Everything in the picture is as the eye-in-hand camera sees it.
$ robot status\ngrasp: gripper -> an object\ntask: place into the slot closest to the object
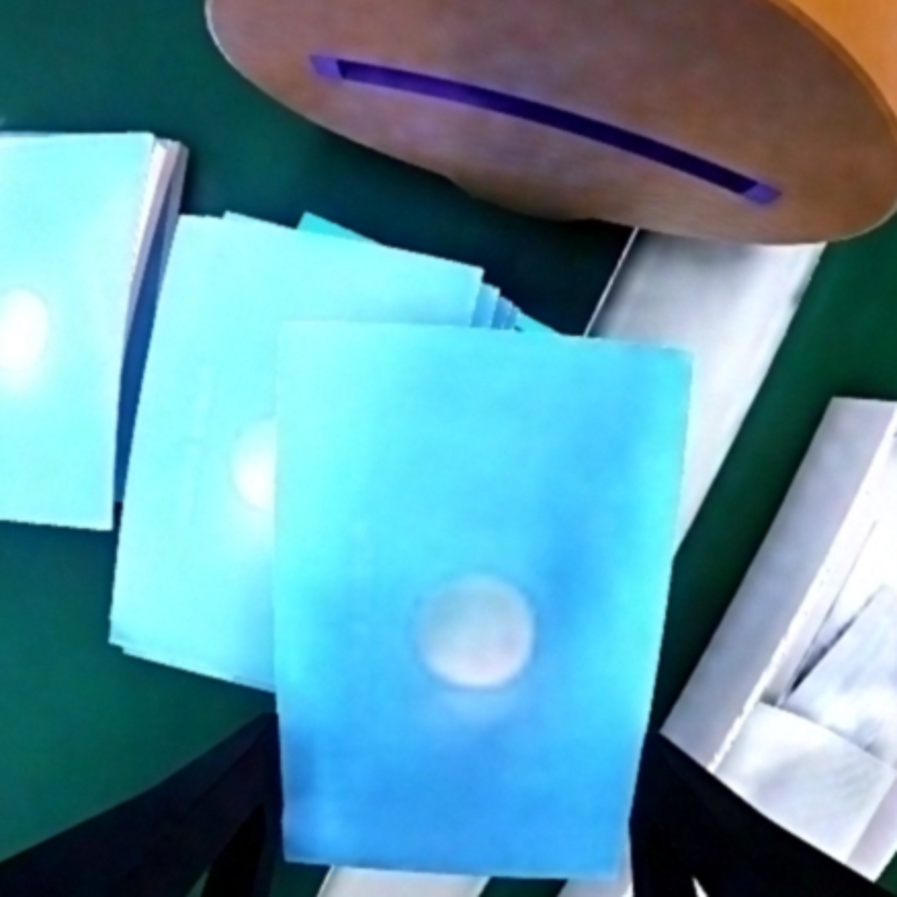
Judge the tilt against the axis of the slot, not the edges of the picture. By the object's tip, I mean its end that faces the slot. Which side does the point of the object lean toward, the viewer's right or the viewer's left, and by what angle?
The viewer's left, 12°

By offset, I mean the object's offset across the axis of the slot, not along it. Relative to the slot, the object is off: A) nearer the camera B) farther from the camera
A

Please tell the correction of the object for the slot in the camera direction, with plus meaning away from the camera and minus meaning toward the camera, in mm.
+5 mm

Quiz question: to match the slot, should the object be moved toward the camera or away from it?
Away from it
